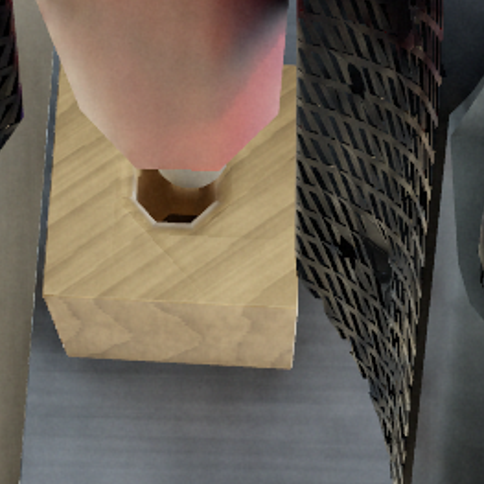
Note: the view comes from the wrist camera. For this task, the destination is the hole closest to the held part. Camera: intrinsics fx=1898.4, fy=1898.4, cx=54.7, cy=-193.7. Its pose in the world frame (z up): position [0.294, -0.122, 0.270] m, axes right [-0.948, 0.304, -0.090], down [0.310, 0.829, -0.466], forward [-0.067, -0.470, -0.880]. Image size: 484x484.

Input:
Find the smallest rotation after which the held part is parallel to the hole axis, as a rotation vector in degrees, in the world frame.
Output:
[7, -2, 0]
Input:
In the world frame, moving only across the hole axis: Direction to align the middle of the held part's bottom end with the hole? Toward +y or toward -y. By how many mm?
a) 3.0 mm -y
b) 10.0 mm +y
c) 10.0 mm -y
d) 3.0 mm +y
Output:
a
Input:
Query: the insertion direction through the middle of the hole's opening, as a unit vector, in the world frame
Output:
[0.00, 0.00, -1.00]
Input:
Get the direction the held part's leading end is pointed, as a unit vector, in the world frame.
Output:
[-0.04, -0.12, -0.99]
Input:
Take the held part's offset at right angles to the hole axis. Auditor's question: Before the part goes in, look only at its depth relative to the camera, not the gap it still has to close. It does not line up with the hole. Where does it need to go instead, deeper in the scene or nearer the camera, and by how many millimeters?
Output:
Deeper in the scene, 2.6 mm
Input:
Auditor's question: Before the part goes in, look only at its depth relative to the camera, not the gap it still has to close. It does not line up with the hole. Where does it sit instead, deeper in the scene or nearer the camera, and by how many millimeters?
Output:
Nearer the camera, 2.6 mm
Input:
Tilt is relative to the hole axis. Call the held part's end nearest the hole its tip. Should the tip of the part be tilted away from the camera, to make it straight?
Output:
No
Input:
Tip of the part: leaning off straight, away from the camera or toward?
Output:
Away
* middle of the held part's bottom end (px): [190, 150]
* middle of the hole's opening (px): [174, 177]
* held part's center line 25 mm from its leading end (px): [184, 106]
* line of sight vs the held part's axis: 10°
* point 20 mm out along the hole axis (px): [168, 124]
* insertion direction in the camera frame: [0.09, 0.47, 0.88]
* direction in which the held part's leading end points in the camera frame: [0.09, 0.35, 0.93]
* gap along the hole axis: 17.8 mm
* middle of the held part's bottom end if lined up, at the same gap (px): [168, 130]
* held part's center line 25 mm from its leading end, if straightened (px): [184, 74]
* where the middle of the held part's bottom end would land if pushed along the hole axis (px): [195, 196]
